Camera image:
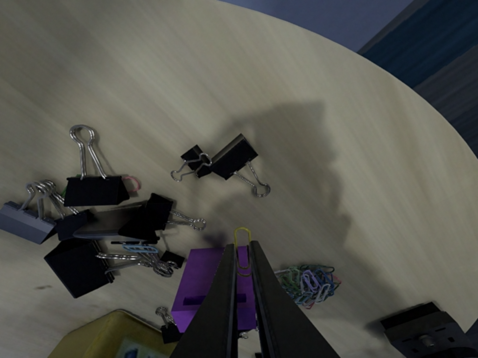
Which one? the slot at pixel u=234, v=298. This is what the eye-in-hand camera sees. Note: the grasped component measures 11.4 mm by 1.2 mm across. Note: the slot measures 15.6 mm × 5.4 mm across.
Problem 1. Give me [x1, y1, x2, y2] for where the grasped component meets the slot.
[200, 220, 300, 320]
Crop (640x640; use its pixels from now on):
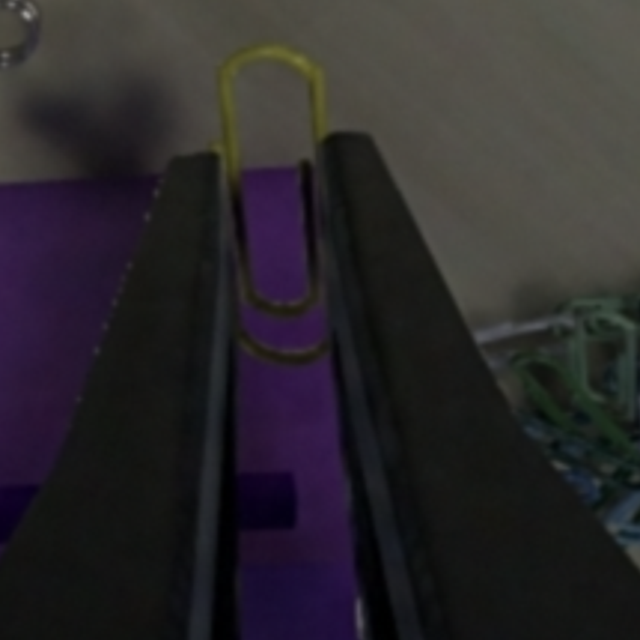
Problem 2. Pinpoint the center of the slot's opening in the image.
(224,502)
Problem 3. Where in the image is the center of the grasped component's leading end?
(286,362)
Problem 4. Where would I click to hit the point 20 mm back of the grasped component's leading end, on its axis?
(274,221)
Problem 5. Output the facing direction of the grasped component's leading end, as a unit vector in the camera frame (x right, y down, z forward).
[0.07, 0.92, 0.38]
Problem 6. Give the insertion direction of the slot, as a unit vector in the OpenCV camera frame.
[0.07, 0.90, 0.42]
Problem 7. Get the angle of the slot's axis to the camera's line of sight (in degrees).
28
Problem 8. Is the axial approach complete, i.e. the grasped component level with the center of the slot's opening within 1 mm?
no
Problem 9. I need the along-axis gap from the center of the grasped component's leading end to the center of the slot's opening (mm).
12
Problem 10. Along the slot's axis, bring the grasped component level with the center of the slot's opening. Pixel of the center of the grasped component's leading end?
(292,435)
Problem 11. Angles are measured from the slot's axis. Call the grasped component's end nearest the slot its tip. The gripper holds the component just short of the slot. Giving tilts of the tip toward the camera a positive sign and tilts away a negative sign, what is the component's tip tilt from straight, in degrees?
+3°
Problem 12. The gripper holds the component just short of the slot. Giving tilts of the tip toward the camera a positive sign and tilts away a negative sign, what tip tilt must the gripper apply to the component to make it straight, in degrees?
-3°
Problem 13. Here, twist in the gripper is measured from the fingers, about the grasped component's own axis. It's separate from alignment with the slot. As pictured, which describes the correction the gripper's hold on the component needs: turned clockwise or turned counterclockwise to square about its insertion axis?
It needs to be turned counterclockwise.
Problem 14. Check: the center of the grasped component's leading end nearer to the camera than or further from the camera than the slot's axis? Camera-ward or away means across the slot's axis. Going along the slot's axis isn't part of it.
further
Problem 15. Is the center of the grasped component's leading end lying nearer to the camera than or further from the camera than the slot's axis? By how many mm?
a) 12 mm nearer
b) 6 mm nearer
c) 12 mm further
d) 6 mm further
d
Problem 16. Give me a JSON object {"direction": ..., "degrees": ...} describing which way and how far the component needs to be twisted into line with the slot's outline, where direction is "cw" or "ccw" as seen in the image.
{"direction": "ccw", "degrees": 9}
